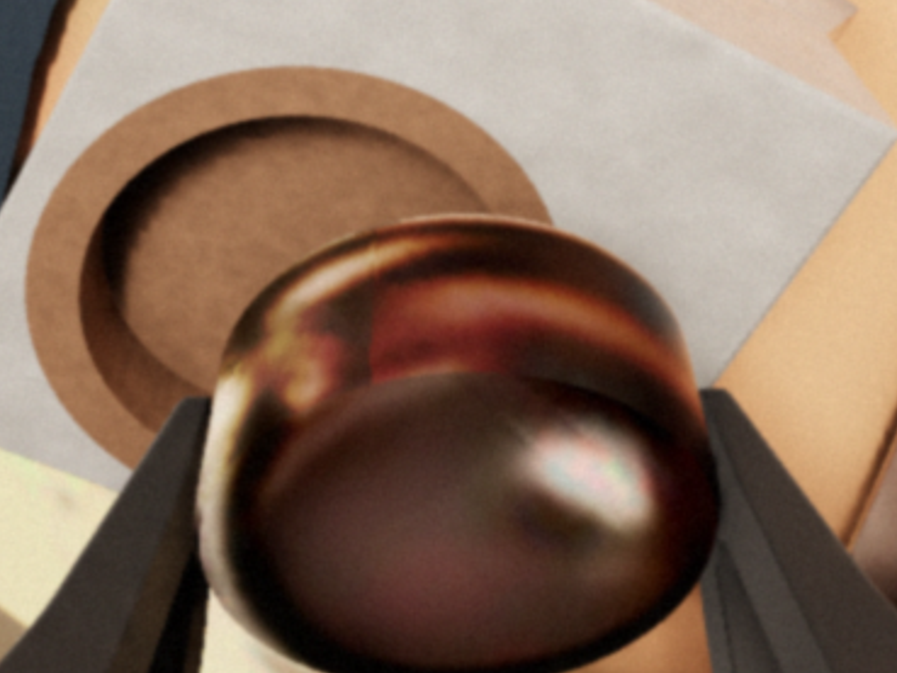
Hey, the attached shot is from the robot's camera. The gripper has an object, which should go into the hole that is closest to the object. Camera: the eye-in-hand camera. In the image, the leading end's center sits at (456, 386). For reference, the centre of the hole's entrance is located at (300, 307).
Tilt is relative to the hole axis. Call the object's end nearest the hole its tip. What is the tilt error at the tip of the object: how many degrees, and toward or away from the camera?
10.2° toward the camera
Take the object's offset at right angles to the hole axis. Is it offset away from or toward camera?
Toward
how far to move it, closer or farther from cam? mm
farther, 1.5 mm
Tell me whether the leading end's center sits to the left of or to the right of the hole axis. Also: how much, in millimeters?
19.1 mm right
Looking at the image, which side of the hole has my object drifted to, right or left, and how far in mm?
Right, 19.1 mm
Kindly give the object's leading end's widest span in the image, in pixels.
468
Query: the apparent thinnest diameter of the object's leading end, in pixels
319
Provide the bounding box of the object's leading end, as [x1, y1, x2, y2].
[220, 211, 688, 530]
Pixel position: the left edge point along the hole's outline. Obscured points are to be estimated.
(78, 306)
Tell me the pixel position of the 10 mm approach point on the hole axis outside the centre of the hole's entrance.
(293, 359)
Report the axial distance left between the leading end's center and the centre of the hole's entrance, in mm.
16.3
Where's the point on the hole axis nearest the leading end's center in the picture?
(289, 396)
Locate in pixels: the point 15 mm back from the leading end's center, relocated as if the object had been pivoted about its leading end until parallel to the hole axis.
(462, 485)
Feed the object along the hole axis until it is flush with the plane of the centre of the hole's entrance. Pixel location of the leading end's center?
(451, 298)
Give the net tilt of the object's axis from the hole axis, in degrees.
10.3
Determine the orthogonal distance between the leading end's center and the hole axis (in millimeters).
19.1
